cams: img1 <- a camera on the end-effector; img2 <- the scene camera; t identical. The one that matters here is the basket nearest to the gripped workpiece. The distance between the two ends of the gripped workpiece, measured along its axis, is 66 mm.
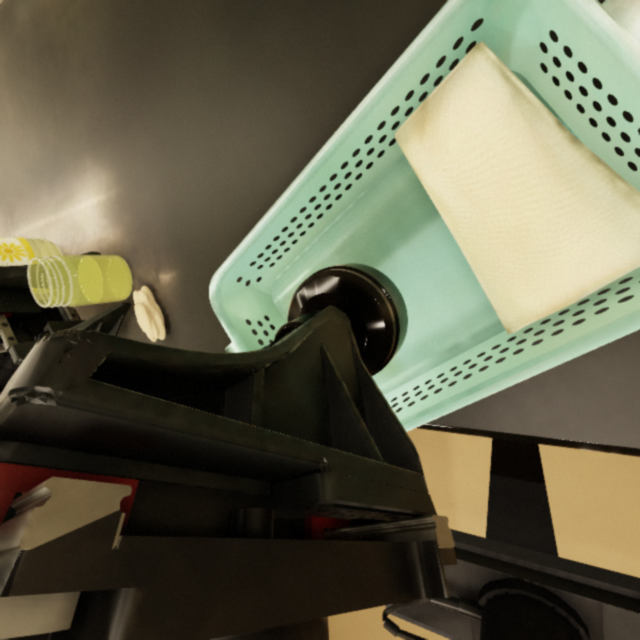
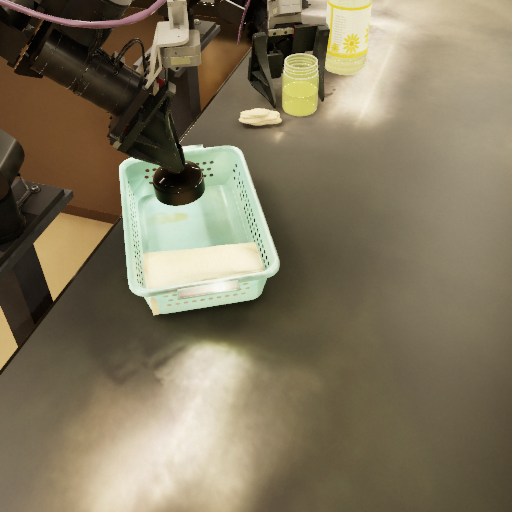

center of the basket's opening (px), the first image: (383, 275)
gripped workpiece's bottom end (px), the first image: (353, 317)
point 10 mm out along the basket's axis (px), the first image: (378, 276)
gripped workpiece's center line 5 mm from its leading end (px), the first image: (350, 319)
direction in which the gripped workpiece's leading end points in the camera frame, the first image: [0.46, -0.23, 0.86]
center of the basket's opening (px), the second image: (192, 208)
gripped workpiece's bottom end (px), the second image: (180, 190)
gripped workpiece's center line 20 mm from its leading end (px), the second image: (177, 178)
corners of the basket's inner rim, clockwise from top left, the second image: (121, 159), (237, 145), (278, 269), (133, 291)
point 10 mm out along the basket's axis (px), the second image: (191, 202)
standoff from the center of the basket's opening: 12 mm
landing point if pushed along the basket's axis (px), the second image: (181, 197)
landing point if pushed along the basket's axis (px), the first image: (361, 314)
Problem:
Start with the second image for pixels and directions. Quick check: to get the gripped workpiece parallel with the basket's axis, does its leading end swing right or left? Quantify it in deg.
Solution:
left, 4°
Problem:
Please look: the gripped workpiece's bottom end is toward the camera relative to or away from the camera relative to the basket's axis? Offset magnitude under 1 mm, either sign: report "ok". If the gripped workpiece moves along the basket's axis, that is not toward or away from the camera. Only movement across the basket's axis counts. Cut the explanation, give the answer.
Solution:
away
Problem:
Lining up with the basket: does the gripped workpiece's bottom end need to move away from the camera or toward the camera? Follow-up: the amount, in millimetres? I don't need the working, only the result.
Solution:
toward, 26 mm
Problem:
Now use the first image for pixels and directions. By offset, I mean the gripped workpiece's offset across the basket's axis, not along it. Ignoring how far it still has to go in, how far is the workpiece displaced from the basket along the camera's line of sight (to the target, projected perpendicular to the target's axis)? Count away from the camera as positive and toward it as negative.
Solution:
+21 mm
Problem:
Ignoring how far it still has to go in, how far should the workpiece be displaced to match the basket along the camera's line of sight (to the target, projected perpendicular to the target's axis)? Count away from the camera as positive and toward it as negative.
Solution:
-21 mm
